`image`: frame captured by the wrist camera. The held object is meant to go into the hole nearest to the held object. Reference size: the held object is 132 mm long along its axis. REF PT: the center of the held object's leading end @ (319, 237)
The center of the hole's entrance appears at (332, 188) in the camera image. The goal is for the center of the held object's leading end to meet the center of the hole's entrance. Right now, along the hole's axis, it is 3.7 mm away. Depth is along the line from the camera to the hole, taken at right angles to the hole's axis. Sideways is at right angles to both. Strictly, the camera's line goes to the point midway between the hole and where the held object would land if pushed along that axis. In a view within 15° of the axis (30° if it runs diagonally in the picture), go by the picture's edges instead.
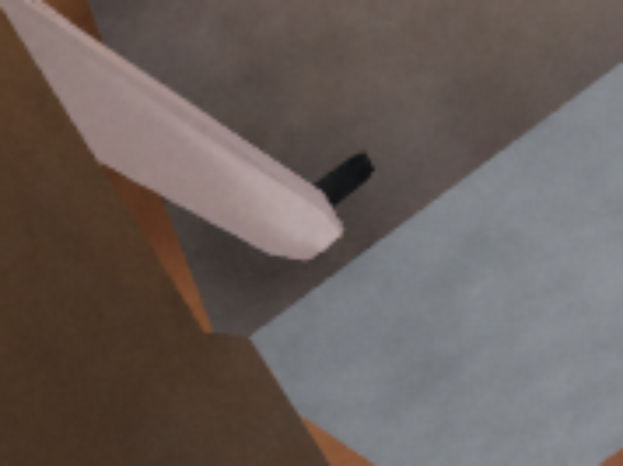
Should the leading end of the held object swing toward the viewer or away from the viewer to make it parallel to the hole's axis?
Toward

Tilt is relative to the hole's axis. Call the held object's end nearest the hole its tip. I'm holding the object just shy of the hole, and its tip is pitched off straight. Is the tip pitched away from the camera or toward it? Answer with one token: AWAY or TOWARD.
AWAY

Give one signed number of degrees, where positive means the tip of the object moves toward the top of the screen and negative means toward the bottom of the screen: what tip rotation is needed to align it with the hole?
-4.0

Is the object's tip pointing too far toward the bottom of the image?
No

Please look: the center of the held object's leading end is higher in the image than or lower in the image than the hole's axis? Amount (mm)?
3 mm lower

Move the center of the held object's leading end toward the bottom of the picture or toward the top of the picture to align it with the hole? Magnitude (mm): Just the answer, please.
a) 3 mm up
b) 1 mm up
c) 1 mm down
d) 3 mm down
a

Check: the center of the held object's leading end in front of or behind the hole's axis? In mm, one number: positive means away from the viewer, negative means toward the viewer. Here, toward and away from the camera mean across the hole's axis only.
-5

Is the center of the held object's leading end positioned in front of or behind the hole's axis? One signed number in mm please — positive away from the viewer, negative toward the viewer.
-5

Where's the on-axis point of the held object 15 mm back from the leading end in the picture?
(192, 160)

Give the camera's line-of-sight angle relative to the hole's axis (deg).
43.0

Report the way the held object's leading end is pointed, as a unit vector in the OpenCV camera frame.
[0.61, 0.46, 0.65]

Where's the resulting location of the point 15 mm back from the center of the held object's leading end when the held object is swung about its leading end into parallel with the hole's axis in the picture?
(192, 138)

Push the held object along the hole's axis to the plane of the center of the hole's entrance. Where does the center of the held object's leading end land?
(348, 260)
